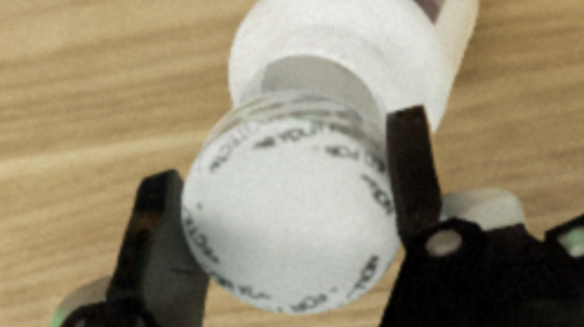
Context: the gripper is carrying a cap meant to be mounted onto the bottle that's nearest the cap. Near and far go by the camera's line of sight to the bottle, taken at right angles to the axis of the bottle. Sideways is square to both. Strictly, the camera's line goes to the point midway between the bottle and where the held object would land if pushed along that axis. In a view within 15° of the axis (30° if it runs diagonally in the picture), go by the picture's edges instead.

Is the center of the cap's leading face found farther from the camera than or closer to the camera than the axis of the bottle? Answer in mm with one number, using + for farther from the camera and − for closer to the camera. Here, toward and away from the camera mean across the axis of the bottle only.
9.9
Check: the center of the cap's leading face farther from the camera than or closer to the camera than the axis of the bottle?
Farther
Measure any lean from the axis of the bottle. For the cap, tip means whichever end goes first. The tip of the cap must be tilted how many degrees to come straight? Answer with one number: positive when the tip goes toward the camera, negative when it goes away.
+6°
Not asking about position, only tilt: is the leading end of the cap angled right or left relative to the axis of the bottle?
Left
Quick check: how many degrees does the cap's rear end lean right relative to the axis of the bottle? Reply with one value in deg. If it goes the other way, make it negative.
6
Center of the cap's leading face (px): [299, 181]
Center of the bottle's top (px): [309, 123]
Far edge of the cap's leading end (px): [255, 258]
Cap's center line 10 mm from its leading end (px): [293, 204]
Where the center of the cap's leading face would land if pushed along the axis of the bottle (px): [304, 172]
